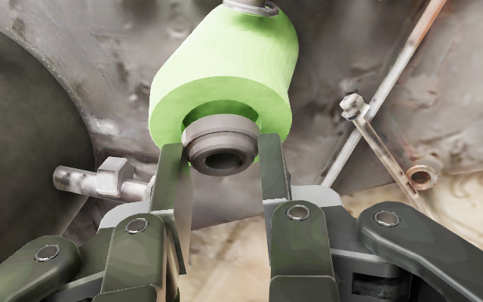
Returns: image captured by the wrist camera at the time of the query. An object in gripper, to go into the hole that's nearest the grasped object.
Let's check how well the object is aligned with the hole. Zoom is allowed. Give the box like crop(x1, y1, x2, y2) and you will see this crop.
crop(150, 20, 320, 190)
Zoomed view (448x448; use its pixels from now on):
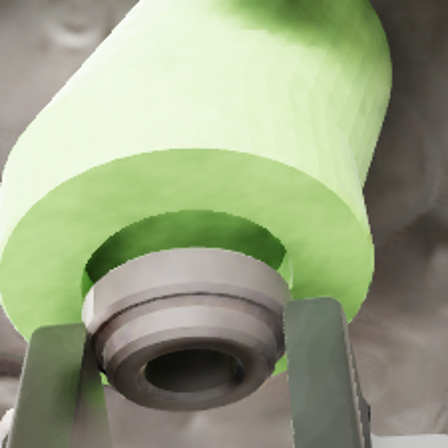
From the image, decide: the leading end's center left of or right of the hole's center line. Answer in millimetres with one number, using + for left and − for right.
0
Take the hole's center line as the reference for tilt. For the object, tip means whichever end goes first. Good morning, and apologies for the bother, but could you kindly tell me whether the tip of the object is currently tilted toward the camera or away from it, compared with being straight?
Toward
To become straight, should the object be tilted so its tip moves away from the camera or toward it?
It should be tilted so its tip moves away from the camera.
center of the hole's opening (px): (187, 285)
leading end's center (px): (187, 303)
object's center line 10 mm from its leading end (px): (191, 376)
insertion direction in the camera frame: [-0.08, -0.79, 0.61]
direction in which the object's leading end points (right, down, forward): [-0.07, -0.86, 0.50]
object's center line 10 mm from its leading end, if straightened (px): (191, 369)
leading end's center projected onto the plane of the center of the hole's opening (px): (186, 288)
